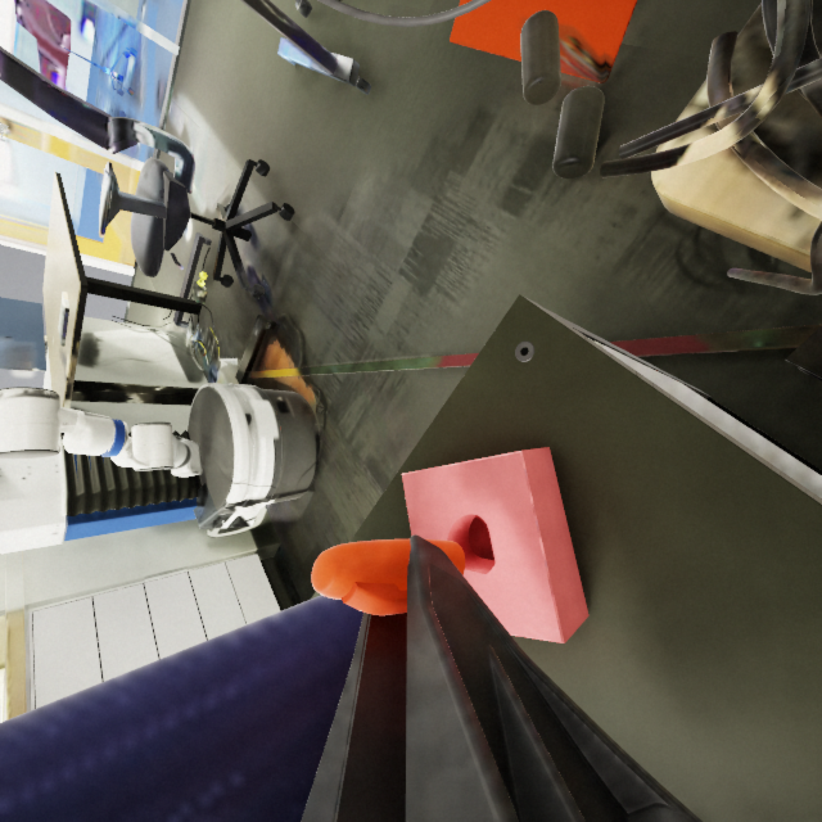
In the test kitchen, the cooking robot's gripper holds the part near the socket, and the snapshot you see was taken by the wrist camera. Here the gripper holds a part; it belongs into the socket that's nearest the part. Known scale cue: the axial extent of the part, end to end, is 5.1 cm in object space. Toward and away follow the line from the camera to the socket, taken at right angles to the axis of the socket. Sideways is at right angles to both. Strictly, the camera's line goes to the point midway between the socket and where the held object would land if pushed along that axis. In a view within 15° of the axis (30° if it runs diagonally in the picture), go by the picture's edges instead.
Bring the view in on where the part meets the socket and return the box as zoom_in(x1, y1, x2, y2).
zoom_in(250, 420, 560, 730)
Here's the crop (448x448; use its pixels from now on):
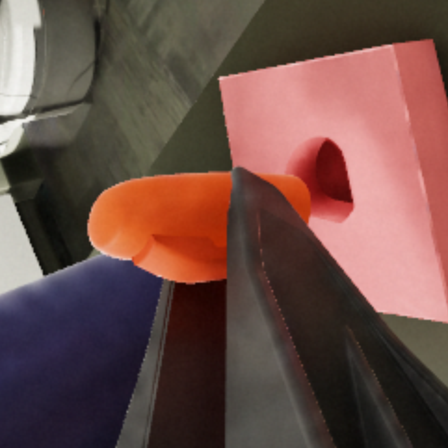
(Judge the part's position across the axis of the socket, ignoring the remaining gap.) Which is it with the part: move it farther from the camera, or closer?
Move it farther from the camera, 1.8 mm.
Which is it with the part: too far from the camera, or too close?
Too close to the camera, 1.8 mm.
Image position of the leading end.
(281, 220)
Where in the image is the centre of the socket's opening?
(316, 179)
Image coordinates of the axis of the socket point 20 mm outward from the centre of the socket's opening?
(272, 198)
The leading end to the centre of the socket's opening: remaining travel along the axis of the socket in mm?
22.1 mm
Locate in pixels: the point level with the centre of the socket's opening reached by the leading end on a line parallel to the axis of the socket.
(330, 196)
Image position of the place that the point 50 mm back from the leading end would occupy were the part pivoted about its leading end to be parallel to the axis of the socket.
(111, 302)
